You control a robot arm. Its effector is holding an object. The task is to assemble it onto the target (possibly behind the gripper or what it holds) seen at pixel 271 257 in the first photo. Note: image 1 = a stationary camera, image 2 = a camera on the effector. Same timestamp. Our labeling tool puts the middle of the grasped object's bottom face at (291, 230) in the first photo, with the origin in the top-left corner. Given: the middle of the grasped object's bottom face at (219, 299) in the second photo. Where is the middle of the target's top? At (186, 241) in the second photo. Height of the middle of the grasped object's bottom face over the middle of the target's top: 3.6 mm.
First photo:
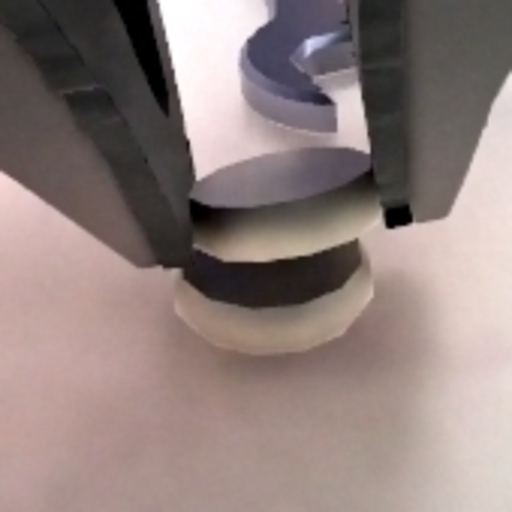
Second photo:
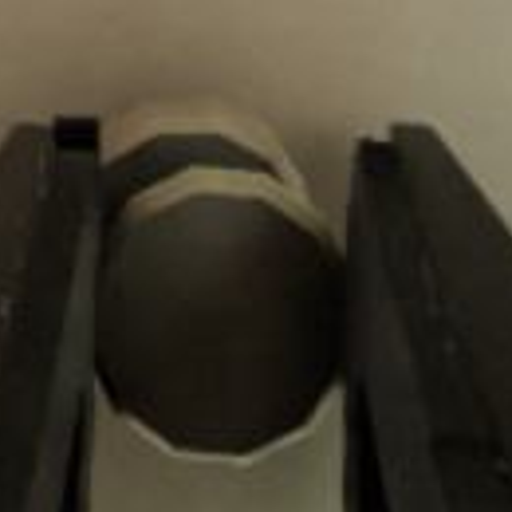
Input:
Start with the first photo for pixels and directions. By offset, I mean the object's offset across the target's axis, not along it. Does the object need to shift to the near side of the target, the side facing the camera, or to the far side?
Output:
far
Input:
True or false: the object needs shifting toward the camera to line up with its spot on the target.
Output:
False
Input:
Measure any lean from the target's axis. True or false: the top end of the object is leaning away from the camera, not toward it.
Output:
True
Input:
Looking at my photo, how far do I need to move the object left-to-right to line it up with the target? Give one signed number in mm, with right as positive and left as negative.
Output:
-2 mm
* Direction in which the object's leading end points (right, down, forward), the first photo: [0.16, 0.94, 0.30]
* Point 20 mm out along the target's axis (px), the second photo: (227, 445)
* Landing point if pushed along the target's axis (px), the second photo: (212, 268)
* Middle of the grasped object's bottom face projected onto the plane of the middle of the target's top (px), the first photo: (293, 268)
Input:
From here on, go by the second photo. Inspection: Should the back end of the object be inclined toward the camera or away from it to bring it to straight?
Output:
The back end should be inclined 16° away from the camera.
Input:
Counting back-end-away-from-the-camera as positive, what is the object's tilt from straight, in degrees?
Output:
-16 degrees
